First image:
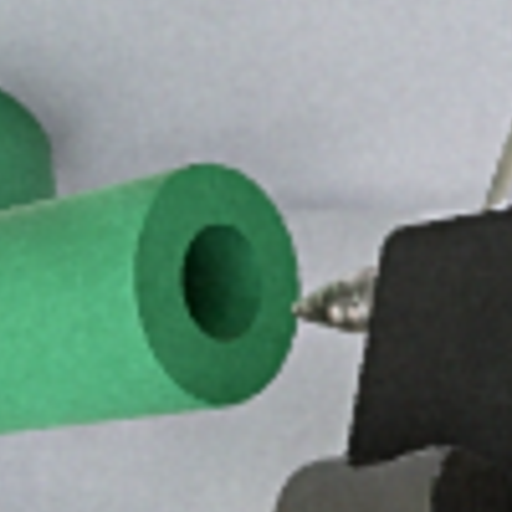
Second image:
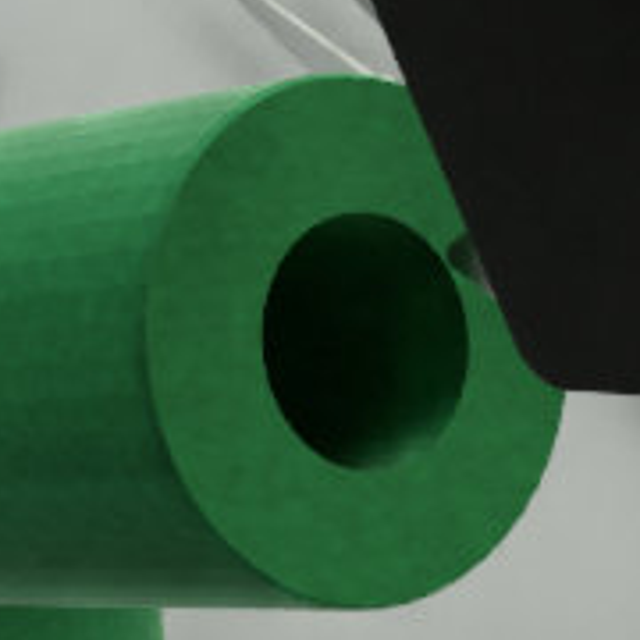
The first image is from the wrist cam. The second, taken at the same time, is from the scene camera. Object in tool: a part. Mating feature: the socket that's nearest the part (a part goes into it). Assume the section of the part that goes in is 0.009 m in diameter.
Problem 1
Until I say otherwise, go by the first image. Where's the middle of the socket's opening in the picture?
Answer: [223, 281]
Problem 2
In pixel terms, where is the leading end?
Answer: [294, 311]
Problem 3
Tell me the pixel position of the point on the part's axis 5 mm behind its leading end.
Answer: [330, 305]
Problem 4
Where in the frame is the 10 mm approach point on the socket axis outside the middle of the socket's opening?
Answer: [284, 270]
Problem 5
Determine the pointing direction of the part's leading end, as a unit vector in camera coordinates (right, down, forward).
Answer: [-0.88, 0.22, 0.41]
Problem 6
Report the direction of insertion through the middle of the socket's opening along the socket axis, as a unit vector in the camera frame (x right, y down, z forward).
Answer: [-0.84, 0.24, 0.49]
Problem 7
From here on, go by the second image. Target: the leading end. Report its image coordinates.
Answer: [456, 253]
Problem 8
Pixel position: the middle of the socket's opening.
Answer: [367, 342]
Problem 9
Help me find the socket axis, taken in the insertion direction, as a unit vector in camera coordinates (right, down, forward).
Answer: [-0.67, -0.02, 0.74]
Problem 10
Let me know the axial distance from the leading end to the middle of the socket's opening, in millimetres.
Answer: 12.3
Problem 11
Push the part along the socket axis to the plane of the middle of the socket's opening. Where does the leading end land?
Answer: [316, 268]
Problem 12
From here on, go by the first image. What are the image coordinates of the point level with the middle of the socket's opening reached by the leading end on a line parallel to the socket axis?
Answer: [217, 323]
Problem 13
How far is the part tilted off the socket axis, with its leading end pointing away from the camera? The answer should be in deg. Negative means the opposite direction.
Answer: -5
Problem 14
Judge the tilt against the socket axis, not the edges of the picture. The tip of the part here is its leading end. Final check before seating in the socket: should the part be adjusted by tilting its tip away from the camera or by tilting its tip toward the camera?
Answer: It should be adjusted by tilting its tip 5° away from the camera.
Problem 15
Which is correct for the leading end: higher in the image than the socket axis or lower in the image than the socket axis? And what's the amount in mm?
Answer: 4.8 mm lower
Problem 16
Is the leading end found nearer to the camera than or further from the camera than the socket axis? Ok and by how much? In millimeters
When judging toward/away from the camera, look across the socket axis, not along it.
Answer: 2.0 mm nearer
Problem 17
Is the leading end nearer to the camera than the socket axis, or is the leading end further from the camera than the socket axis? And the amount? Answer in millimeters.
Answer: 2.0 mm nearer
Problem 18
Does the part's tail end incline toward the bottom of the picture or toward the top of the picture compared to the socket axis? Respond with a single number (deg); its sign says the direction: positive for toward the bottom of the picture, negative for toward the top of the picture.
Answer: +1
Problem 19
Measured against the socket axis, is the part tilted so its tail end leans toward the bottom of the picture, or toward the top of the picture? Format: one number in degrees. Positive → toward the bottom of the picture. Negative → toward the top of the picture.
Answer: +1
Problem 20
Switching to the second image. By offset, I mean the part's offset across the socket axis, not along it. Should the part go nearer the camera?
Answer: No
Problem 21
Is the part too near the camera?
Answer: Yes
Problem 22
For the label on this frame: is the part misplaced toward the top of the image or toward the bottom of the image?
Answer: Top
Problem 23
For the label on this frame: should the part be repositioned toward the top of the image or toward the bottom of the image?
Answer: Bottom
